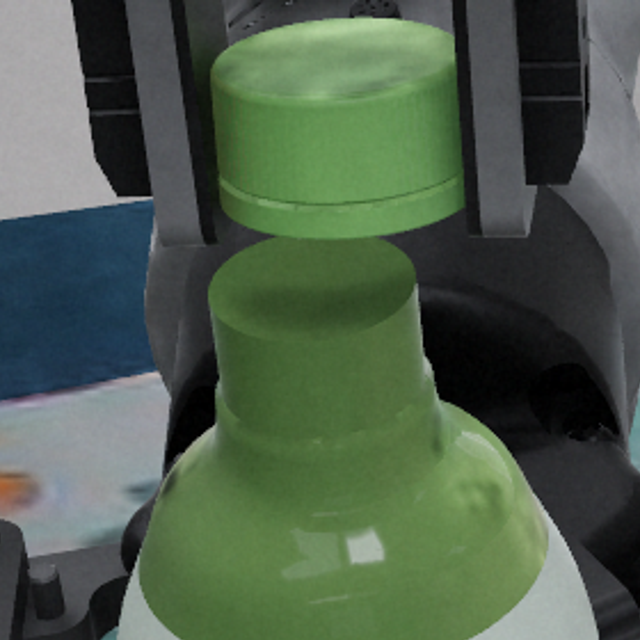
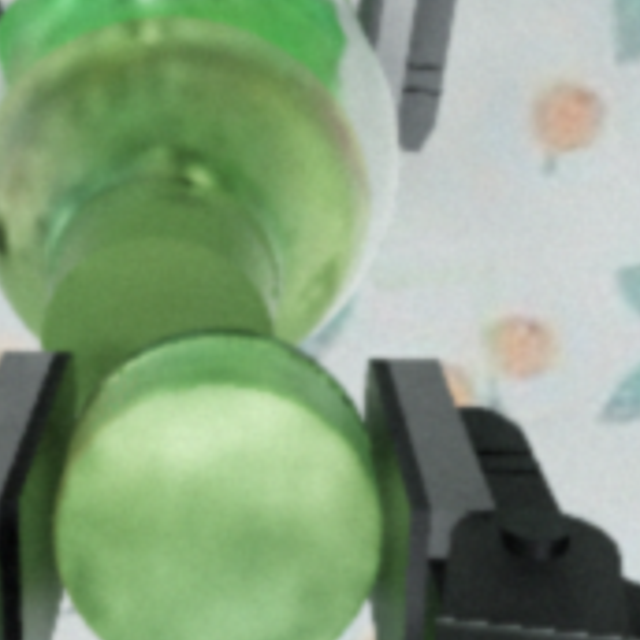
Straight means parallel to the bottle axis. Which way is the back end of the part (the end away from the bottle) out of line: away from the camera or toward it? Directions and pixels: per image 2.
Toward it
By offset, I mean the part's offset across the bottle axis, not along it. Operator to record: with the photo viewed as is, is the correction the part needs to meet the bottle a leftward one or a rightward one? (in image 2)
Leftward
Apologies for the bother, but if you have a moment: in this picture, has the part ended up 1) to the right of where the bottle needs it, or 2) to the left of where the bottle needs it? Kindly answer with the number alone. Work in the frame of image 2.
1
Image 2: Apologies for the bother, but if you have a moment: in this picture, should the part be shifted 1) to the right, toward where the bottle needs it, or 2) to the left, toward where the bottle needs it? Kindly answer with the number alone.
2
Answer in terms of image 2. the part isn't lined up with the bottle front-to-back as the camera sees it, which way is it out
back, away from the camera
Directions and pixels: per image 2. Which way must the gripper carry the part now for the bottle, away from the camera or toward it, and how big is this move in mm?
Toward the camera, 5.5 mm.
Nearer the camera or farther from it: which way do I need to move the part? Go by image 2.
Nearer the camera.
